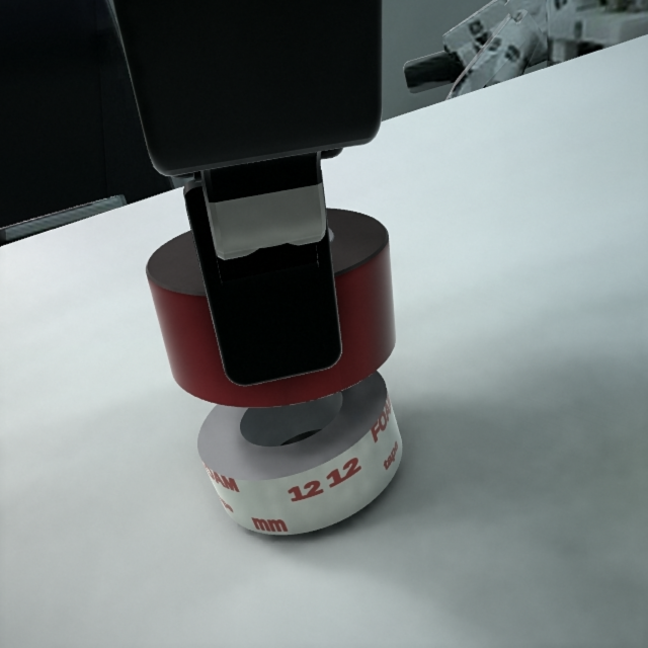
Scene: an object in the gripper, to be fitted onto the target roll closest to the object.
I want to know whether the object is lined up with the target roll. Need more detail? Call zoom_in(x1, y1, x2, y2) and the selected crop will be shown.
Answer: zoom_in(110, 250, 470, 610)
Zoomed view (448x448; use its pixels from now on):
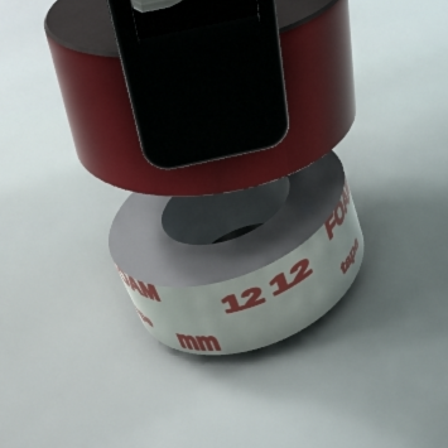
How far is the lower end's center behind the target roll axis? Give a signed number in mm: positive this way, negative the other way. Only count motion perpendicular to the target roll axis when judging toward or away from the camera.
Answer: +8
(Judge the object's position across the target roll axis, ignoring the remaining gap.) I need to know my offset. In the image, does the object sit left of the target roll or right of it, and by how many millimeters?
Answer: Right of it, 4 mm
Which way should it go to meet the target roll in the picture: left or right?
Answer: Left
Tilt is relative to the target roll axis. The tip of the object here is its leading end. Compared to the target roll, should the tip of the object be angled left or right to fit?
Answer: Right.
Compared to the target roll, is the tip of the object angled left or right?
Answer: Left.
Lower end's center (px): (216, 117)
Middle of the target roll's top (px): (225, 200)
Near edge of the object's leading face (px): (244, 190)
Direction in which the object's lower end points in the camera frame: [0.11, 0.89, 0.44]
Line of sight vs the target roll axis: 58°
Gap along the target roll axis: 13 mm
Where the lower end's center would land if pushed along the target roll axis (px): (236, 172)
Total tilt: 9°
